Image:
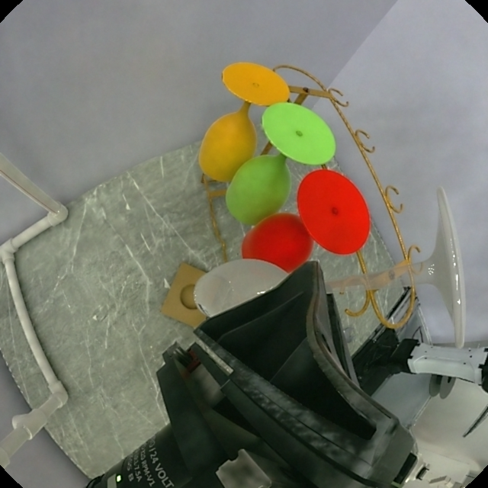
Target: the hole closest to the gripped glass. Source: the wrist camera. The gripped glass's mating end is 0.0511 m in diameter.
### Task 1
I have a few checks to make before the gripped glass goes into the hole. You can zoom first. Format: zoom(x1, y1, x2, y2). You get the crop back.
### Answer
zoom(90, 170, 380, 460)
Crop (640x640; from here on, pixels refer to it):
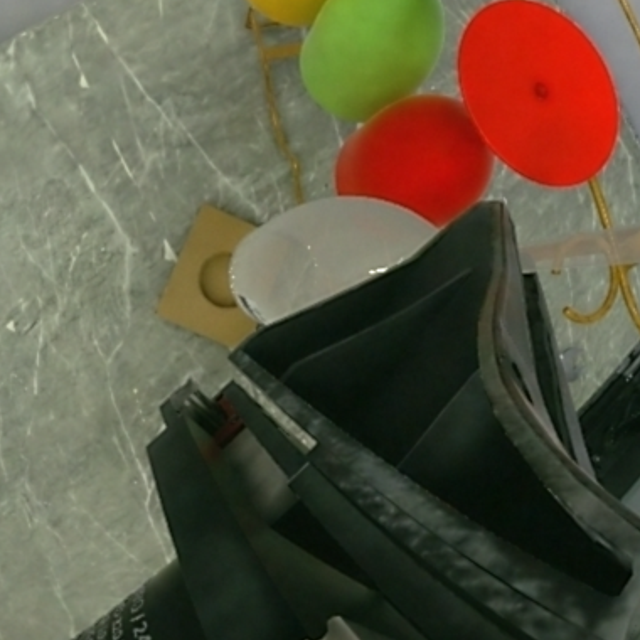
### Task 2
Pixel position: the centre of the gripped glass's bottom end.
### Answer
(275, 275)
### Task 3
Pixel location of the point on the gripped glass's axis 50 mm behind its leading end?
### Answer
(331, 271)
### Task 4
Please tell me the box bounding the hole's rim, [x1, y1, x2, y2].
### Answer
[198, 250, 256, 308]
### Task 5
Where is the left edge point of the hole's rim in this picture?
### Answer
(197, 278)
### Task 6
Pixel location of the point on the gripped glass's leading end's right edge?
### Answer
(318, 276)
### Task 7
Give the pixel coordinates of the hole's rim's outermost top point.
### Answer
(227, 250)
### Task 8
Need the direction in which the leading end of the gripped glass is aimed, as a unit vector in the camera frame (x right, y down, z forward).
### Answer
[-0.56, 0.22, 0.80]
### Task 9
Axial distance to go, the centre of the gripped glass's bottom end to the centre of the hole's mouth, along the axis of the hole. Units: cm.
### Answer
Unclear from nearly end-on: roughly 20.00 to 24.70 cm. A look from the side would settle it.
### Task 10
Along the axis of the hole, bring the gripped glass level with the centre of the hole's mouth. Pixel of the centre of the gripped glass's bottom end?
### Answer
(242, 278)
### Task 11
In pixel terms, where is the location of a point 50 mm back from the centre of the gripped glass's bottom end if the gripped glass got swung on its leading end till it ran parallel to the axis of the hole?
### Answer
(292, 273)
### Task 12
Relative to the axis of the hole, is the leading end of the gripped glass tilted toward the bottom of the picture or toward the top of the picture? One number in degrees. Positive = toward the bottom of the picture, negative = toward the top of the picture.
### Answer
1
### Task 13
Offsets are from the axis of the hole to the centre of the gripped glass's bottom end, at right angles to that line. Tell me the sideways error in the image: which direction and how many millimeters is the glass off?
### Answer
Right, 14.1 mm
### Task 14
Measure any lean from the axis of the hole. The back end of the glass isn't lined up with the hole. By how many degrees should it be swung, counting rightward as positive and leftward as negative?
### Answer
-19°
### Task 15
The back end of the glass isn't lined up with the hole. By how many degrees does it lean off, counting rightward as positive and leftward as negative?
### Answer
+19°
